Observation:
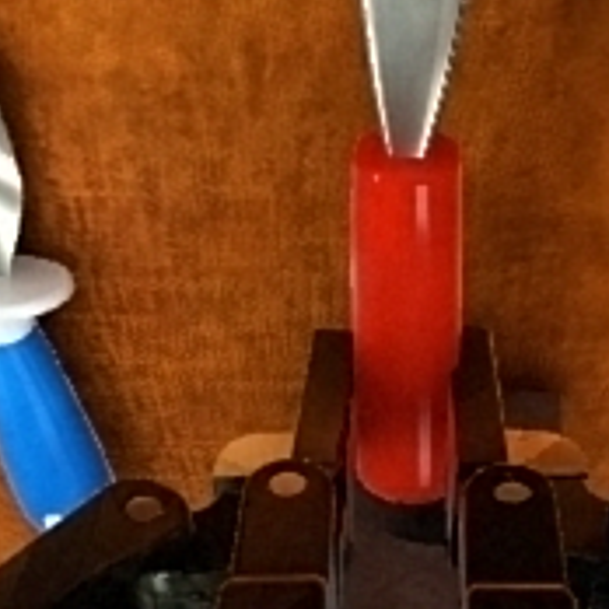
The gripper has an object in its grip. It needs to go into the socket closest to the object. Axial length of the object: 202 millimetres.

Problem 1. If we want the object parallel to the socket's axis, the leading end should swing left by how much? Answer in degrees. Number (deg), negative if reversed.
-1
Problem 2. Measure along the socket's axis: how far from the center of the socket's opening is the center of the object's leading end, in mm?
2.3 mm
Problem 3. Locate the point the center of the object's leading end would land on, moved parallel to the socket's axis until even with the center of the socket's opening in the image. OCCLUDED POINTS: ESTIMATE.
[407, 497]
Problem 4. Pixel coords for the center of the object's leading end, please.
[407, 490]
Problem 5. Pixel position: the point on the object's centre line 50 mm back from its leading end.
[407, 308]
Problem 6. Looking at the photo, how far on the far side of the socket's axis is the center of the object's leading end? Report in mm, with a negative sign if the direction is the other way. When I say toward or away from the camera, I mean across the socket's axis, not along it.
4.4
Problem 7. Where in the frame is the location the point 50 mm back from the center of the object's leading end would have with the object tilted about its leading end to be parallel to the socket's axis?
[403, 318]
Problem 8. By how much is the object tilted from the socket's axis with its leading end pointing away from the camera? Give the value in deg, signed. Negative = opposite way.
-2
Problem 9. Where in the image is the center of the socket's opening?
[431, 517]
